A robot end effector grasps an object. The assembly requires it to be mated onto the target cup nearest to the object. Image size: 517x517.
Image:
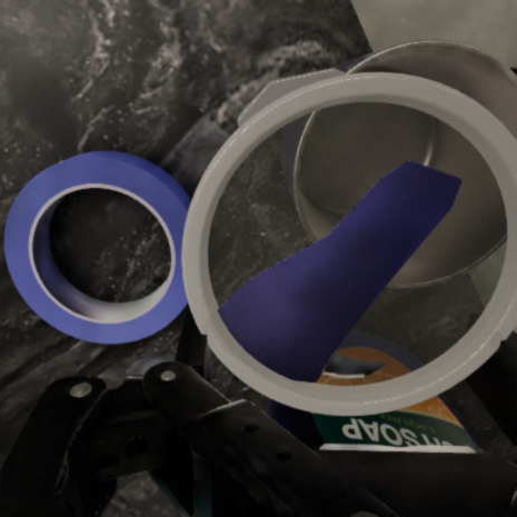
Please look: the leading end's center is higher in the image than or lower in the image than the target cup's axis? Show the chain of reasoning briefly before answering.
Leading end at (347, 263), target cup at (416, 175)
Gap along the axis ≈ 54.2 mm
Pushed straight on, it lands at (320, 215)
Its miss has a component of 41.0 px toward the bottom of the picture
Scale that way ≈ 2.74 px/mm
Offset = 41.0 / 2.74 = 15.0 mm
Answer: lower

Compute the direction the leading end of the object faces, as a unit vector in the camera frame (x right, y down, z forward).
[0.03, -0.36, 0.93]

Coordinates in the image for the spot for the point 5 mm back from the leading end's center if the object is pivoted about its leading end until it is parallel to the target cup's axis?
(351, 269)
